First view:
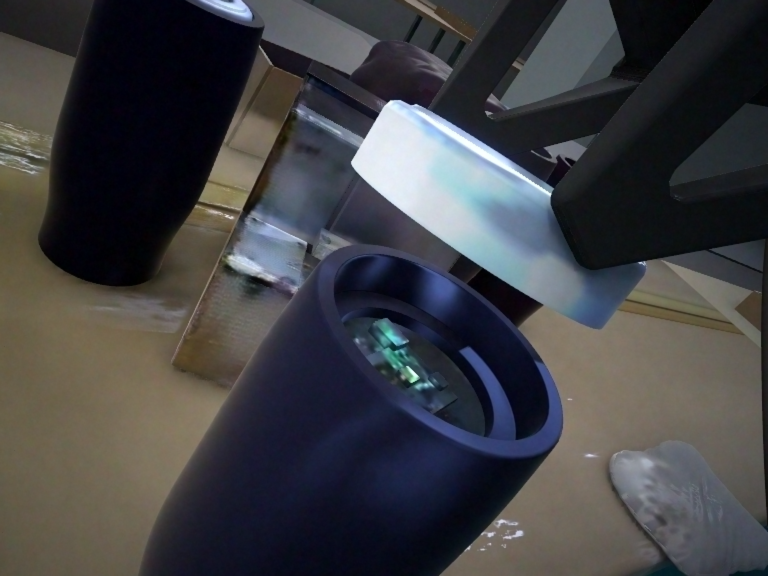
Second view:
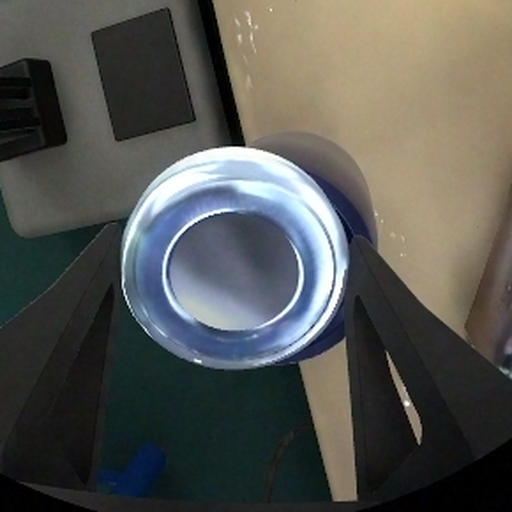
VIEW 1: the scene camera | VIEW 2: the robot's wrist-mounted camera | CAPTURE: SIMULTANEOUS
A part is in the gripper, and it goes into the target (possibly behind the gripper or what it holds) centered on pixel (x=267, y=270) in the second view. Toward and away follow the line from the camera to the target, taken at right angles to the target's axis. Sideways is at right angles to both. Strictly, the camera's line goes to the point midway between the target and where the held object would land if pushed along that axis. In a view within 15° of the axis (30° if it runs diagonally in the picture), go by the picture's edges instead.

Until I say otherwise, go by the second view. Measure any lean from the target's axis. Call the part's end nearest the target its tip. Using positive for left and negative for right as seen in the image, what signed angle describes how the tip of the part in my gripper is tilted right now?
13°
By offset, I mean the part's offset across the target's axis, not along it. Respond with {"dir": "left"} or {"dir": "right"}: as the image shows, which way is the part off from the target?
{"dir": "left"}
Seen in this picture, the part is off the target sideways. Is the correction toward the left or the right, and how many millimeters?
Toward the right, 11.4 mm
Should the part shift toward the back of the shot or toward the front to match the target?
Toward the back
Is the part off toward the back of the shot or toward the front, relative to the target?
Toward the front
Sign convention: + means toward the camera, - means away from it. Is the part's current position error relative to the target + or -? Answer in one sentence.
The error is +.
